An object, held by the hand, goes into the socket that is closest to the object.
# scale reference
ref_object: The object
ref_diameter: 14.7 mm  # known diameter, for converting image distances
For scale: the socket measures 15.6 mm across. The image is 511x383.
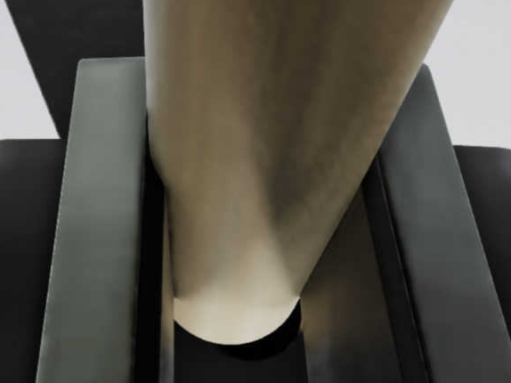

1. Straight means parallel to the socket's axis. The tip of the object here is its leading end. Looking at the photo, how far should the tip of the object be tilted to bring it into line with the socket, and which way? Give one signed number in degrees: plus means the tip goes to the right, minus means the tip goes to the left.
6°

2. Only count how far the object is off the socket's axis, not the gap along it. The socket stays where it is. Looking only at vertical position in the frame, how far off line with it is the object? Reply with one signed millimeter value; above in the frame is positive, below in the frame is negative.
+0.9 mm

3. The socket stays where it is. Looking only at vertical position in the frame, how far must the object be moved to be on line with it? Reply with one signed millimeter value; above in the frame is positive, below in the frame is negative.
-0.9 mm

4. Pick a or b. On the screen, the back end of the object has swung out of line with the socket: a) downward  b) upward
b

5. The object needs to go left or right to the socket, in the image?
Right

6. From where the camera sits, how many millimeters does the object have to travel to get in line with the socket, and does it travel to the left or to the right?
1.6 mm, to the right

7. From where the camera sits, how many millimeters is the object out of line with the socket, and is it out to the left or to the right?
1.6 mm, to the left
